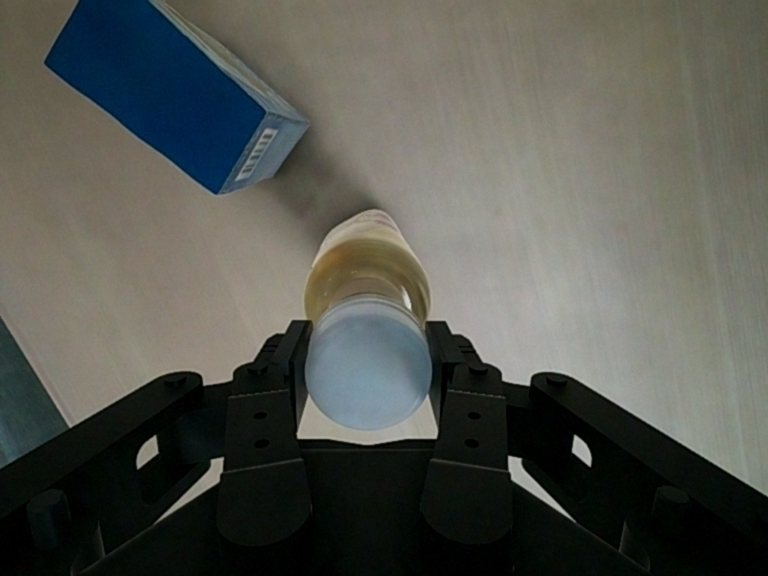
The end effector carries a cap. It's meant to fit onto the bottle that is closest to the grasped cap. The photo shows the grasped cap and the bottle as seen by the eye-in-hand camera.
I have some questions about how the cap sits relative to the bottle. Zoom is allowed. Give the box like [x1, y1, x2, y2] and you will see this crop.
[290, 260, 470, 440]
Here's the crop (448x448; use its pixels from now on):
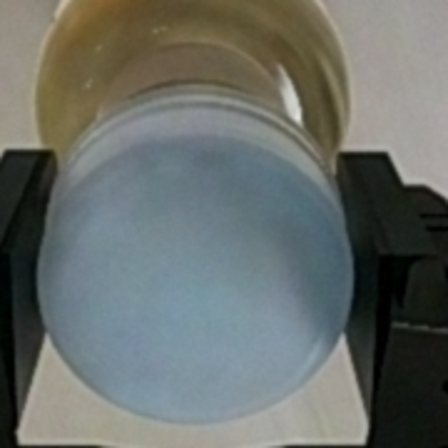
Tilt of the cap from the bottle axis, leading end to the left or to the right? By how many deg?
0°
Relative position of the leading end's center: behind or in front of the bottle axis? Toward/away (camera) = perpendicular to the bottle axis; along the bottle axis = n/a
in front
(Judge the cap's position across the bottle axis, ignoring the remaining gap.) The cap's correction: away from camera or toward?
Away from the camera.
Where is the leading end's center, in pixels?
(195, 223)
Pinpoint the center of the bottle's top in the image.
(193, 184)
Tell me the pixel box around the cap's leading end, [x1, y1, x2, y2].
[48, 83, 341, 353]
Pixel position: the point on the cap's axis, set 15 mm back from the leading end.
(196, 273)
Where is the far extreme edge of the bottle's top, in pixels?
(193, 286)
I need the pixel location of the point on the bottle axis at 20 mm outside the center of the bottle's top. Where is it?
(193, 235)
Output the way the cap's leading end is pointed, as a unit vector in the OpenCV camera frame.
[-0.04, -0.29, 0.96]
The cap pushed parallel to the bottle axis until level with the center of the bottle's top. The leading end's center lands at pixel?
(195, 170)
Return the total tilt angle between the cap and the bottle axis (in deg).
2
